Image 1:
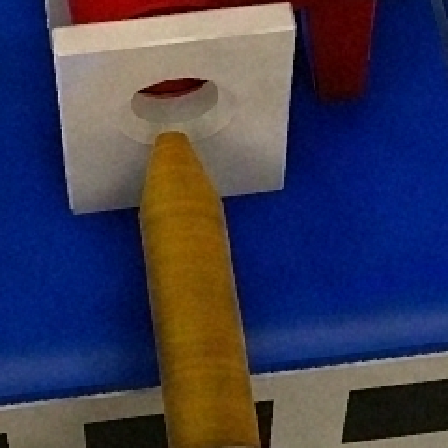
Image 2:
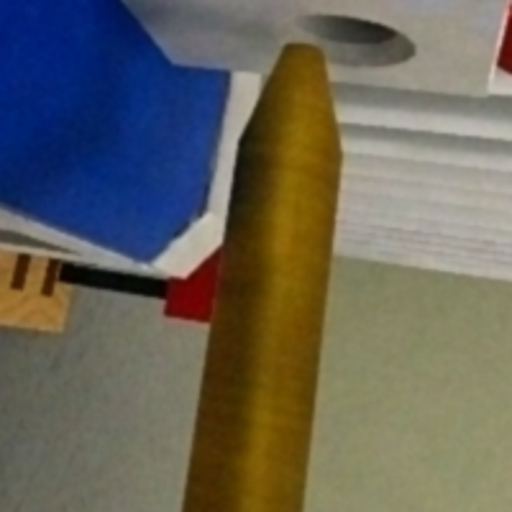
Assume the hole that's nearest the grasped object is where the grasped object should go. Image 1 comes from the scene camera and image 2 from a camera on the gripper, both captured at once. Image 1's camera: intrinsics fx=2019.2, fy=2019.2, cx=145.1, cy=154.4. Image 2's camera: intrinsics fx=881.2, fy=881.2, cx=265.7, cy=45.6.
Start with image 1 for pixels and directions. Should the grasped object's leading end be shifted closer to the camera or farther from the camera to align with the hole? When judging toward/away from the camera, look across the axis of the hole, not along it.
closer

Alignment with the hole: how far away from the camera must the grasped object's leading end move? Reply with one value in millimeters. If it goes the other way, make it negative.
-2.9

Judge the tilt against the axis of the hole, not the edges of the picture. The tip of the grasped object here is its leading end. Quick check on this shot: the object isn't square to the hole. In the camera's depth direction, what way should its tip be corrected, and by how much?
Toward the camera, 2.7°

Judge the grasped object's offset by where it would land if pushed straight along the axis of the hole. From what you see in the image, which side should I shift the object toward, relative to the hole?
The right

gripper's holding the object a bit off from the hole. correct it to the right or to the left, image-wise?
to the right
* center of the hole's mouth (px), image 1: (176, 110)
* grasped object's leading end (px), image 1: (170, 140)
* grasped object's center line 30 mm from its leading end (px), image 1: (211, 422)
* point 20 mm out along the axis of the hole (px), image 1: (205, 297)
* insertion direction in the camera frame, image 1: [-0.12, -0.86, 0.50]
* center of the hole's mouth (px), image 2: (344, 40)
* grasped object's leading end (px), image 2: (303, 50)
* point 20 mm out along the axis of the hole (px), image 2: (301, 298)
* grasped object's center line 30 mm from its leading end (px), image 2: (248, 466)
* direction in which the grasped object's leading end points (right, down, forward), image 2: [0.14, -0.93, 0.33]
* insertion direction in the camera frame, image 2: [0.18, -0.93, 0.31]
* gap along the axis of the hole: 1.4 mm
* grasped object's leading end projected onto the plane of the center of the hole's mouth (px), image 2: (306, 33)
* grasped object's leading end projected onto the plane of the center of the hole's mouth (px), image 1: (168, 127)

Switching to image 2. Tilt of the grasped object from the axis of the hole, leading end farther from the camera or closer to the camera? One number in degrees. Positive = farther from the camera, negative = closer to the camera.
1.0

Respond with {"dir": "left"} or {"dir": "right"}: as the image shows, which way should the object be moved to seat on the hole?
{"dir": "right"}

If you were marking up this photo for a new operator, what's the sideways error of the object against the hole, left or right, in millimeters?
Left, 3.0 mm
